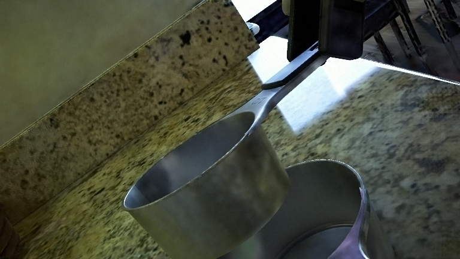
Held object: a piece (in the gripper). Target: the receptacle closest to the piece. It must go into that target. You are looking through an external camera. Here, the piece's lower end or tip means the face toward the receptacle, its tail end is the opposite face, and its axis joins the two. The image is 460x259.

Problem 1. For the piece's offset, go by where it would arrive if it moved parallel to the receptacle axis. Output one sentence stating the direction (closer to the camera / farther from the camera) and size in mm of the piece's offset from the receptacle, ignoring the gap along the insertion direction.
The piece is 5 mm closer to the camera.
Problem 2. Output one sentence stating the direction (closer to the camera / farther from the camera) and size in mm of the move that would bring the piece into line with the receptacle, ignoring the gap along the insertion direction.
Move it 5 mm farther from the camera.
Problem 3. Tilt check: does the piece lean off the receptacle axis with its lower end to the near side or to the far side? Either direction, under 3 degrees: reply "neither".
Near side
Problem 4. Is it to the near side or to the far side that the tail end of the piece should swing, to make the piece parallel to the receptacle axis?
Near side
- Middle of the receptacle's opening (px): (280, 219)
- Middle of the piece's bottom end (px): (231, 216)
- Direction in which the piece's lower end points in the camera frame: [0.54, 0.81, 0.23]
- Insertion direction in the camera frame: [0.54, 0.76, 0.36]
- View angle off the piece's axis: 68 degrees
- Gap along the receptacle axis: 21 mm
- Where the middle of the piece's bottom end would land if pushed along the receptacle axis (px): (254, 246)
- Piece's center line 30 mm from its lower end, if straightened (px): (194, 168)
